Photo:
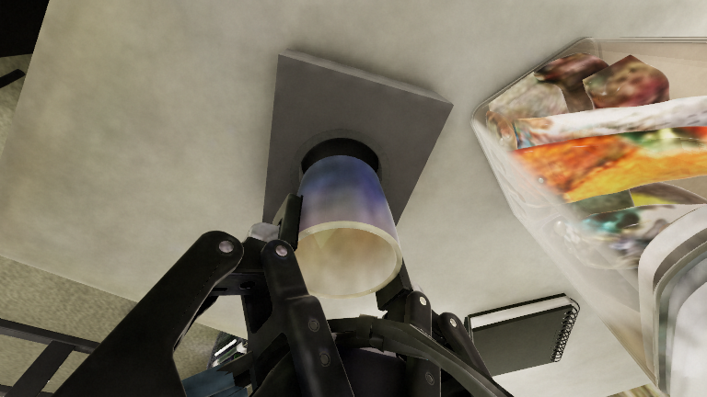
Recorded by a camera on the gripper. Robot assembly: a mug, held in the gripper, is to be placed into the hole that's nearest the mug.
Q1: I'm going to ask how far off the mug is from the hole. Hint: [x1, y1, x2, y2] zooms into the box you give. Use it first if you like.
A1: [240, 120, 450, 330]
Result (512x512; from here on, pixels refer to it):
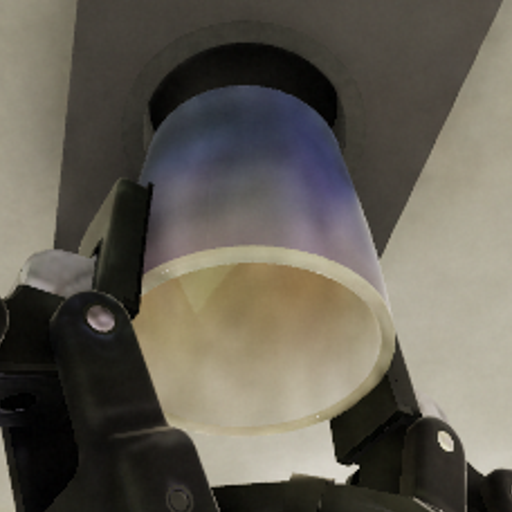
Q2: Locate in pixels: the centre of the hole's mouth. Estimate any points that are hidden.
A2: (246, 139)
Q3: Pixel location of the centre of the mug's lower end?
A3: (244, 165)
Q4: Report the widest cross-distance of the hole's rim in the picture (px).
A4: 204 px
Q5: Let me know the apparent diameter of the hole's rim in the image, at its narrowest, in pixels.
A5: 176 px
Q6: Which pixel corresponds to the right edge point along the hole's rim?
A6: (346, 133)
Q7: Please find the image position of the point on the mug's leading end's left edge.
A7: (151, 169)
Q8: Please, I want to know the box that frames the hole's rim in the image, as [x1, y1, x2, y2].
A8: [143, 42, 346, 219]
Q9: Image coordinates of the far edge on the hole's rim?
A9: (250, 219)
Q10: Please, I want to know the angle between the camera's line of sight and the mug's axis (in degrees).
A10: 36°
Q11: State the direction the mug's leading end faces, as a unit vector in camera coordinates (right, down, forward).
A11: [-0.05, -0.63, 0.78]
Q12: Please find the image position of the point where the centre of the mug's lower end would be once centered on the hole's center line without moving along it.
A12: (246, 150)
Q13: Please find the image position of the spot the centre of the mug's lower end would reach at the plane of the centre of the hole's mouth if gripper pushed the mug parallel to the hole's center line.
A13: (244, 153)
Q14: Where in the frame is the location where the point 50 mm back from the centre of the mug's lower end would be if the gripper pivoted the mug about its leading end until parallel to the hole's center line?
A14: (251, 287)
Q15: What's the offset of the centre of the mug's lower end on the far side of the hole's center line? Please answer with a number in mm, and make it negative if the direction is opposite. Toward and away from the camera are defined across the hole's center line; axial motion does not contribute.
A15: +4.9
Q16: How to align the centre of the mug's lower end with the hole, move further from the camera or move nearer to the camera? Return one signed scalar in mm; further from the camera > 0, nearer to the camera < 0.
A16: -4.9
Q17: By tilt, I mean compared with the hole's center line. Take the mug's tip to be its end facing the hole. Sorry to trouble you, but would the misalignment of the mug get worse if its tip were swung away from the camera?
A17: No
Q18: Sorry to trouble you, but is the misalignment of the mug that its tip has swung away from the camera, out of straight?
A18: No
